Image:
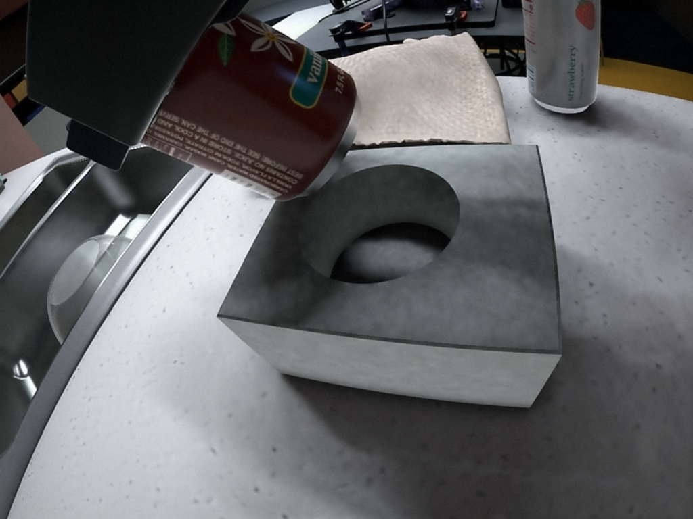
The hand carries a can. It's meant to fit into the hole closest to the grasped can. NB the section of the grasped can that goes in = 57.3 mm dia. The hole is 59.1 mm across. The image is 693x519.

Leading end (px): (325, 144)
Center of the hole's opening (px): (376, 215)
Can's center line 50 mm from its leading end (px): (212, 86)
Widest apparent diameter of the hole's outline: 165 px
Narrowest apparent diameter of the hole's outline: 114 px
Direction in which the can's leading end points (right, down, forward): [0.78, 0.31, 0.54]
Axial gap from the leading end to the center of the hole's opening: 15.8 mm
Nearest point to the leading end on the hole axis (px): (365, 181)
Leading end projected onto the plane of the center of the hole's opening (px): (337, 174)
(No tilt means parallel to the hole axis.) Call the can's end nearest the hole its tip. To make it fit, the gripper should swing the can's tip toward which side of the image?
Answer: Left
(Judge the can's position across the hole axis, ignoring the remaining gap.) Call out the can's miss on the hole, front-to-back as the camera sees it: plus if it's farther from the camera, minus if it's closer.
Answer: +32.6 mm
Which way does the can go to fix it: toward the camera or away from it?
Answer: Toward the camera, 32.6 mm.
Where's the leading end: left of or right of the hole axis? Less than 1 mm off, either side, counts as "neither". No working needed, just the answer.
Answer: Left
